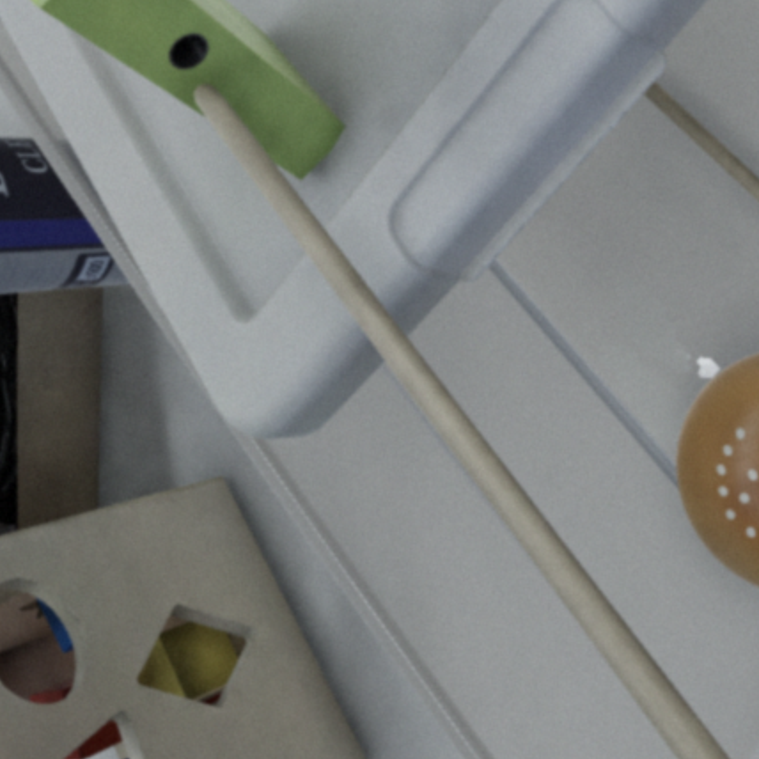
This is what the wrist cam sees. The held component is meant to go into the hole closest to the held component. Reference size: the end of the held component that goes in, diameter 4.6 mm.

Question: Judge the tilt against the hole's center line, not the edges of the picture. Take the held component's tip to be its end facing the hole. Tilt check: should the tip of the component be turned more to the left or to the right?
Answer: left
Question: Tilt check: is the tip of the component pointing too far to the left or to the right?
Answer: right
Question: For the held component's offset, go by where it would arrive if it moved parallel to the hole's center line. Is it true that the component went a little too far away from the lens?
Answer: Yes
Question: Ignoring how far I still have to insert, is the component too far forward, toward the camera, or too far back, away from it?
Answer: It's too far back.
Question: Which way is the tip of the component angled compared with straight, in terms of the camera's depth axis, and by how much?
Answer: Away from the camera, 2°
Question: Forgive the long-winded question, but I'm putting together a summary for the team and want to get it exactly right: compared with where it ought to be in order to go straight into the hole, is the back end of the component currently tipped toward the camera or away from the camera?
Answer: Toward
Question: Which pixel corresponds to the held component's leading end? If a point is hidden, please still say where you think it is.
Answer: (202, 91)
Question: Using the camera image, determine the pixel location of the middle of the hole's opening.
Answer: (188, 51)
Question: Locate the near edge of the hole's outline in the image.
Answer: (179, 40)
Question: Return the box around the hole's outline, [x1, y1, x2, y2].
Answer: [171, 35, 206, 67]
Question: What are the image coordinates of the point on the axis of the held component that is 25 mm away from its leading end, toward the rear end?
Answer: (273, 185)
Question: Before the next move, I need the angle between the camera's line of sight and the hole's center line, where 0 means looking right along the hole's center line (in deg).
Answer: 46°
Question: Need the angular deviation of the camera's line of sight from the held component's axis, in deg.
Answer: 46°
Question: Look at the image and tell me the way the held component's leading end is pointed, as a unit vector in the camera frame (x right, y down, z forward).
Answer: [-0.59, -0.72, 0.36]
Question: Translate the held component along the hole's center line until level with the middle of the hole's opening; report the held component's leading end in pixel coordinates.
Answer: (198, 85)
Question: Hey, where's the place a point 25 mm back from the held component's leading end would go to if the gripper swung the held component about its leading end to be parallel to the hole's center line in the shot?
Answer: (279, 185)
